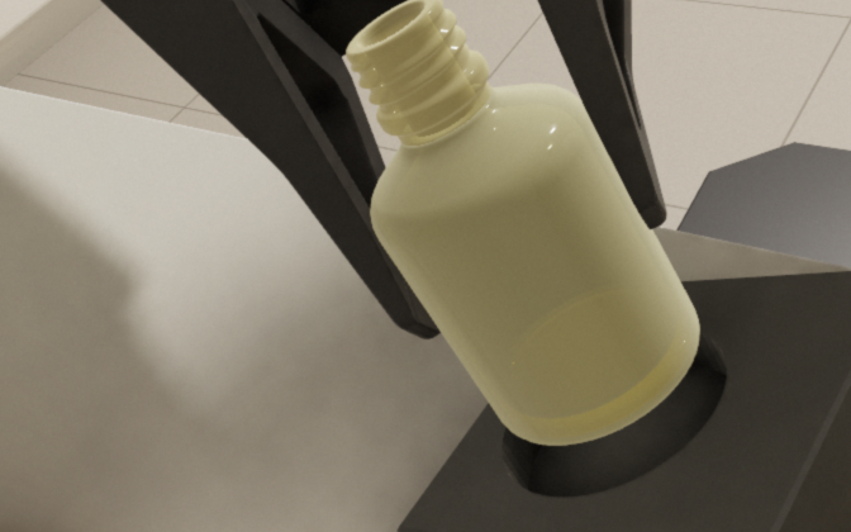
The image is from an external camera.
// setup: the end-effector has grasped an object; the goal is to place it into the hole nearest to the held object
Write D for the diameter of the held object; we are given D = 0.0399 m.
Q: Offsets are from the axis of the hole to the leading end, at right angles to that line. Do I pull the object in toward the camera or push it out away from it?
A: Pull it in toward the camera, 2.6 mm.
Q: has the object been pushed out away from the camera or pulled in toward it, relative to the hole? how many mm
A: pushed out away from the camera, 2.6 mm
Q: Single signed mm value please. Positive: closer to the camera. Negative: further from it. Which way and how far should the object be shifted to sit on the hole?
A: 2.6
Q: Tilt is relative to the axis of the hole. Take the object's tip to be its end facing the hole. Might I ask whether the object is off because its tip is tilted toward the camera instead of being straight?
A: No
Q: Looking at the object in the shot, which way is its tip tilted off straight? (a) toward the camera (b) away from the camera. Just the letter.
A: b
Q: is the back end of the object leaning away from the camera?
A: no
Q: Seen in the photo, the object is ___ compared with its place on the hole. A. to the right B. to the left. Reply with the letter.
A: A
